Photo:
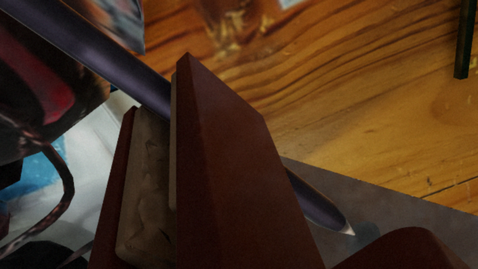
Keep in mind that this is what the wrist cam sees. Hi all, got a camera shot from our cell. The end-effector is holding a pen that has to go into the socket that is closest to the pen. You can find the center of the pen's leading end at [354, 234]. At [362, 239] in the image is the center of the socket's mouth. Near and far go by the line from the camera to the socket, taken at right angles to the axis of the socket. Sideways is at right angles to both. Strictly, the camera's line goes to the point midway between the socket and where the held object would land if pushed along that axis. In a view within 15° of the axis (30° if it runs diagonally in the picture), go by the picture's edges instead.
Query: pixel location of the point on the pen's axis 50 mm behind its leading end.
[243, 155]
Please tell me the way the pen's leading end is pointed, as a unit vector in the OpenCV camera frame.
[0.68, 0.50, 0.54]
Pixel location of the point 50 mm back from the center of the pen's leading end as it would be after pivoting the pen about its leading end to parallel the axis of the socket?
[242, 144]
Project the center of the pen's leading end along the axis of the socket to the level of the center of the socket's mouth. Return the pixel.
[365, 243]
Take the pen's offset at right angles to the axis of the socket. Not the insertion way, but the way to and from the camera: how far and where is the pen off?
1.8 mm too close to the camera
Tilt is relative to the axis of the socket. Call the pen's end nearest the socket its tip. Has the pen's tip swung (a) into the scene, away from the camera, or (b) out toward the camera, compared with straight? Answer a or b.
a
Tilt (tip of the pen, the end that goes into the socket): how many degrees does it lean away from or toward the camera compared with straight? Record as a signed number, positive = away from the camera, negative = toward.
4°
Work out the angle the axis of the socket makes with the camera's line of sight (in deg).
40°
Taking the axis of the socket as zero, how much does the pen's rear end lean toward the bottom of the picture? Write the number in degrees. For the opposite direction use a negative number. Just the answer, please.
2
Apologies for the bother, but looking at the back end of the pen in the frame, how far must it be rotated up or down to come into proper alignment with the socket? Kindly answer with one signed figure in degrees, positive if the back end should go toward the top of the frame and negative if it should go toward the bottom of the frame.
+2°
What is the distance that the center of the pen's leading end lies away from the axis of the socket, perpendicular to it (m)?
0.0018 m
